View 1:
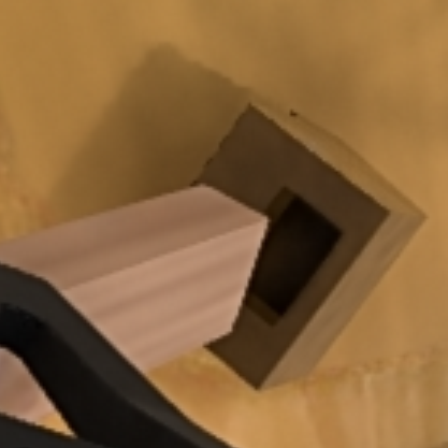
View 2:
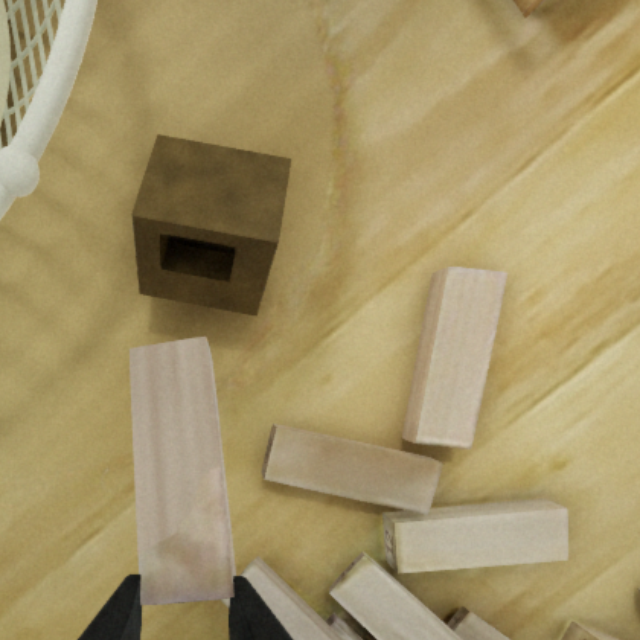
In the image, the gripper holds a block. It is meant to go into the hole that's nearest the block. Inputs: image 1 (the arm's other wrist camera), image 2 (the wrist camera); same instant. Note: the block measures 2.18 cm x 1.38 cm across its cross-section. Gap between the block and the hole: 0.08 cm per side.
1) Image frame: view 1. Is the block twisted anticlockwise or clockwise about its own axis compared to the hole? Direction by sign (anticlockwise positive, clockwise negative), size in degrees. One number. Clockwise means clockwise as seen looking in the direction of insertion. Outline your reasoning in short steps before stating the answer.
Across its leading end, its midline runs from x=199, y=313 to x=236, y=200
Matched to the hole, that would run from x=189, y=306 to x=247, y=207
So it's rolled about 12° anticlockwise
Final answer: 12

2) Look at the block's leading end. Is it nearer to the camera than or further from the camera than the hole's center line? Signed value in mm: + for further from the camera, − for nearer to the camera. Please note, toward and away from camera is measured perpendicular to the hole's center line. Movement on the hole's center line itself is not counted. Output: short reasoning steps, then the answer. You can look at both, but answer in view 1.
View 1: leading end at x=217, y=258, hole at x=278, y=256
View 2: leading end at x=172, y=353, hole at x=196, y=258
Let g be the gap along the axis, d the offset away from view 1's camera, and s the offset downward in view 1
s ≈ 0.0 mm
In view 1 it looks 10.1 mm out along the axis: 0.3 g + 0.95 d = 10.1
In view 2 it looks 25.8 mm out along the axis: 0.74 g + 0.47 d - 0.49 s = 25.8
Solving: g = 35.2 mm, d = -0.5 mm
Final answer: -0.5

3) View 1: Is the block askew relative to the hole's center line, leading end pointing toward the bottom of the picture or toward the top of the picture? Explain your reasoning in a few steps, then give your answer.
Leading end at x=217, y=258
30 mm back along its center line: x=112, y=297
If it were straight, that would be at x=147, y=260
The difference has a component of 36.5 px toward the bottom of the picture
At about 6.79 px/mm, that's 36.5 / 6.79 = 5.4 mm
Its tail end leans asin(5.4 / 30) = 10° that way, so its leading end points toward the top of the picture
Final answer: up

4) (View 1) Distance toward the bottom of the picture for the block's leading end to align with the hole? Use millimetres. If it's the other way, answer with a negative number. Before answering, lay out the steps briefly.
Leading end at x=217, y=258, hole at x=278, y=256
Gap along the axis ≈ 35.4 mm
Pushed straight in, it lands at x=281, y=256
Its miss has a component of 0.2 px toward the top of the picture
Scale that way ≈ 5.25 px/mm
Offset = 0.2 / 5.25 = 0.0 mm
Final answer: 0.0

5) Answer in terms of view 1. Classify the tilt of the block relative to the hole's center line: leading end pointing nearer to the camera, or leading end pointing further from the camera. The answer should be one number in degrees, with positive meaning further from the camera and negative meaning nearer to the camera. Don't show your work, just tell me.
-12

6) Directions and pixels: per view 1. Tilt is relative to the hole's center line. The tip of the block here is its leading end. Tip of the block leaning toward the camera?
Yes

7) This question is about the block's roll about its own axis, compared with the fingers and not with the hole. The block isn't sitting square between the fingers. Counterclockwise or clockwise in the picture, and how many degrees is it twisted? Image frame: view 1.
Counterclockwise, 11°

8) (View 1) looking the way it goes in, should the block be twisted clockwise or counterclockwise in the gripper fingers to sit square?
clockwise
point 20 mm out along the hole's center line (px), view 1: x=244, y=257
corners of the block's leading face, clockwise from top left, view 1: x=203, y=183, x=270, y=218, x=231, y=331, x=168, y=295
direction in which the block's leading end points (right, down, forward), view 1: [0.55, -0.18, 0.82]
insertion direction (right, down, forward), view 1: [0.38, 0.00, 0.93]
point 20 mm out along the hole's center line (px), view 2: x=184, y=310
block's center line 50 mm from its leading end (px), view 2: x=186, y=531
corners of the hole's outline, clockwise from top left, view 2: x=159, y=233, x=236, y=247, x=229, y=282, x=160, y=269
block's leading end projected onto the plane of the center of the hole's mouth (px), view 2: x=195, y=257
